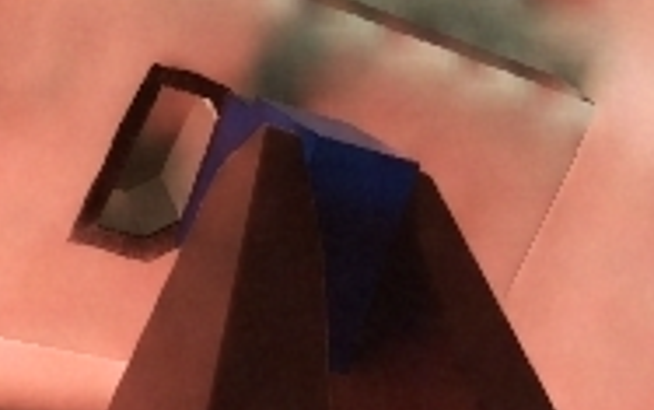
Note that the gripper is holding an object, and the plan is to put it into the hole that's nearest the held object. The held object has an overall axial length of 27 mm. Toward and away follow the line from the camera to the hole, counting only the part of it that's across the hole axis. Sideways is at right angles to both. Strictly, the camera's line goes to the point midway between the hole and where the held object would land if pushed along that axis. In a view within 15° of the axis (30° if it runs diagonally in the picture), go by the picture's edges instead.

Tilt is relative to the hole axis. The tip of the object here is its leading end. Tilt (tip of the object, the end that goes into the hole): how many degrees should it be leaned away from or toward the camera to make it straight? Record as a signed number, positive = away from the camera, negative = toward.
-7°
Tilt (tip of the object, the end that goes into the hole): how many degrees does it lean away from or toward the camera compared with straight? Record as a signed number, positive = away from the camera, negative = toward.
7°
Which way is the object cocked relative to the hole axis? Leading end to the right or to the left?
Left
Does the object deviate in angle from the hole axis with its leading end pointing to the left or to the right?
Left
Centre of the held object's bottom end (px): (234, 175)
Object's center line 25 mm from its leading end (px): (325, 249)
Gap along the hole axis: 5 mm
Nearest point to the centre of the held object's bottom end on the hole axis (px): (177, 188)
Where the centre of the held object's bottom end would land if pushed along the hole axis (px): (221, 154)
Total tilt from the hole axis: 11°
